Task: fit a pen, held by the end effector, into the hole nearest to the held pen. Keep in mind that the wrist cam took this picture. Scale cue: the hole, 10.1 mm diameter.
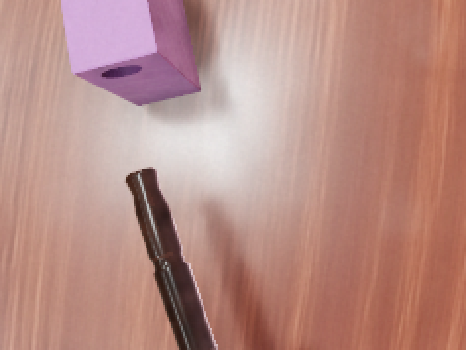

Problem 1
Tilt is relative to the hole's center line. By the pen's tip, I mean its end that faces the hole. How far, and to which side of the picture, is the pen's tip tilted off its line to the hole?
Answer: 6° to the left
